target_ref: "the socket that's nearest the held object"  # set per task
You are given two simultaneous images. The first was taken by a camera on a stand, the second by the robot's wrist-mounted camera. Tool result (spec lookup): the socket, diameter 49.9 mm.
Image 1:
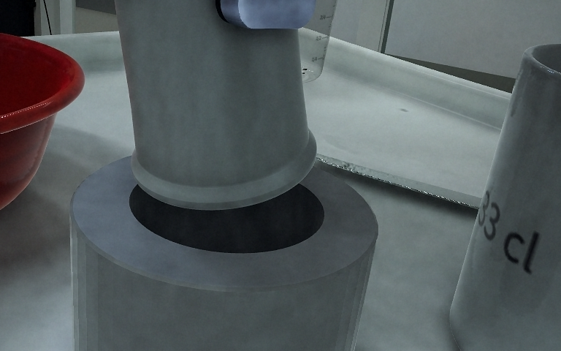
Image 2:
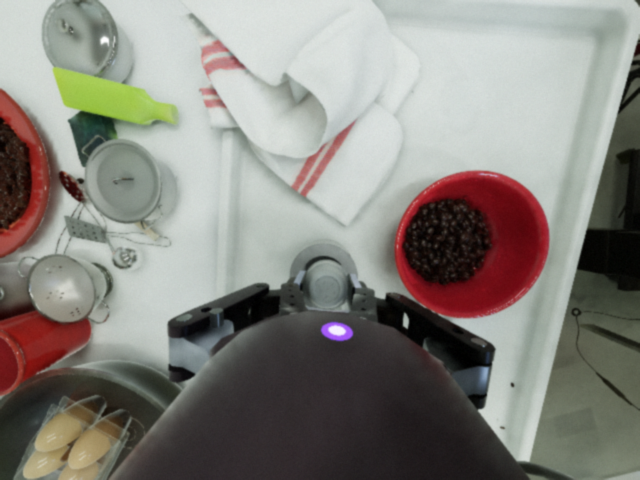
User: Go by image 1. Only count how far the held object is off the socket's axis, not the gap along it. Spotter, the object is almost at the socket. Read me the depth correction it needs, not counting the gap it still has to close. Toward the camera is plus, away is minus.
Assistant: +3.0 mm
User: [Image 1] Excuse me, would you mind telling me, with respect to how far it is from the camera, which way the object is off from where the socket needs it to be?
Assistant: Too far from the camera
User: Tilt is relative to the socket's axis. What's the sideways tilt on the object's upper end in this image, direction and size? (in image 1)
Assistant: Left, 10.0°
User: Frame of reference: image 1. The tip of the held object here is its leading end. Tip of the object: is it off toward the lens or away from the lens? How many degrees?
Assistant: Away from the lens, 8.8°
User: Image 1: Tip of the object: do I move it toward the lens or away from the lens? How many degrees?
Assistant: Toward the lens, 8.8°
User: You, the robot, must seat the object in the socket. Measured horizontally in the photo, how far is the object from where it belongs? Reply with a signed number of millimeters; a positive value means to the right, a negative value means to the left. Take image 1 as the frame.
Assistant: -1.9 mm
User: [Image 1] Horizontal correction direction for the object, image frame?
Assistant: right
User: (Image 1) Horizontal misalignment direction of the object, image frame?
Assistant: left
